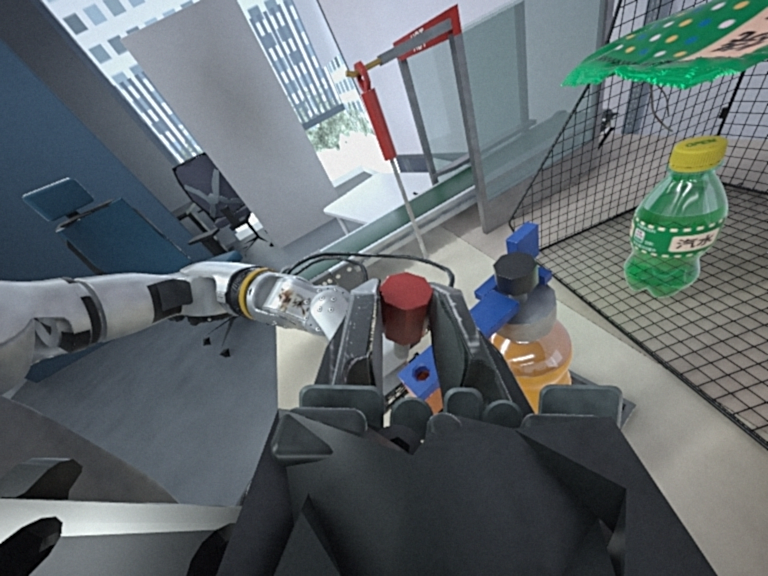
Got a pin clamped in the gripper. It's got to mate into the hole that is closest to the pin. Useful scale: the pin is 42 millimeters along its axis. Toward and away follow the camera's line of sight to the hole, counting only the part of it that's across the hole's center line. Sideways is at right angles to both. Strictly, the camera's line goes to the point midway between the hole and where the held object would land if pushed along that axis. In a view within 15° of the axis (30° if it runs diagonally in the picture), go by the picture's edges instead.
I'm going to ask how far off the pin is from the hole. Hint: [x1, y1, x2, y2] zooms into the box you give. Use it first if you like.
[320, 290, 460, 430]
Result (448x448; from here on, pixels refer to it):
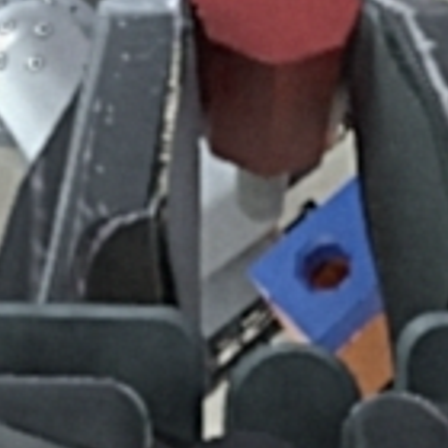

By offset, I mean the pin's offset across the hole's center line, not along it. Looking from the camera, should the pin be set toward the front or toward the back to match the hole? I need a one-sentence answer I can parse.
It should be set toward the back.

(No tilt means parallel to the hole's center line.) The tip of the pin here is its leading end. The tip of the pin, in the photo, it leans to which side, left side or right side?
left

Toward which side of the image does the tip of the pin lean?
Left

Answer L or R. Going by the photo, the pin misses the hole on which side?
L

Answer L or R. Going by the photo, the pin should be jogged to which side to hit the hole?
R

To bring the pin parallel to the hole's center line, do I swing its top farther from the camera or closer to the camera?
Farther
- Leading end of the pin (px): [258, 211]
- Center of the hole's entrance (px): [324, 263]
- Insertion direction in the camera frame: [0.37, 0.70, 0.61]
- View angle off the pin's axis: 31°
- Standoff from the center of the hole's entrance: 24.4 mm
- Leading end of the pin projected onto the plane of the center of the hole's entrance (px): [310, 296]
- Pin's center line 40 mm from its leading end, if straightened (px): [138, 13]
